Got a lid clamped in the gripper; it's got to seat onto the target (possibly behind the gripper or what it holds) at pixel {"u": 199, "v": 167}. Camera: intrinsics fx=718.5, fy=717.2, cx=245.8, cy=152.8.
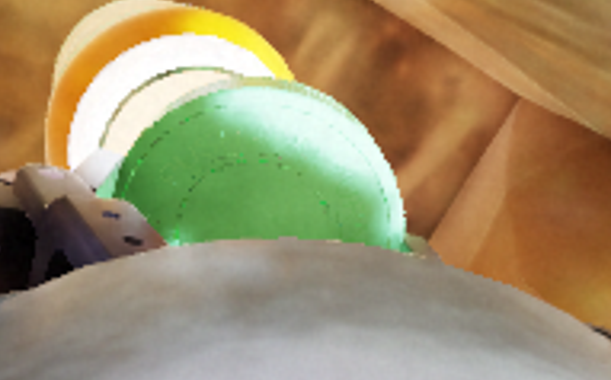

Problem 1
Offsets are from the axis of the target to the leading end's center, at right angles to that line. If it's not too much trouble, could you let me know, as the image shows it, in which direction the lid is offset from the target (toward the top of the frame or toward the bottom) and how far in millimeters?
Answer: Toward the bottom of the frame, 4.2 mm
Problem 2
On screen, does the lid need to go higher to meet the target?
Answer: Yes
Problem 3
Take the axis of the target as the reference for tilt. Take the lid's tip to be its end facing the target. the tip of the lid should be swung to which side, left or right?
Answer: left
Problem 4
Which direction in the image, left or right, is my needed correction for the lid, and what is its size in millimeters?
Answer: Left, 8.6 mm
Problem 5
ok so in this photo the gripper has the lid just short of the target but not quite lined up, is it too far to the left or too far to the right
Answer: too far to the right
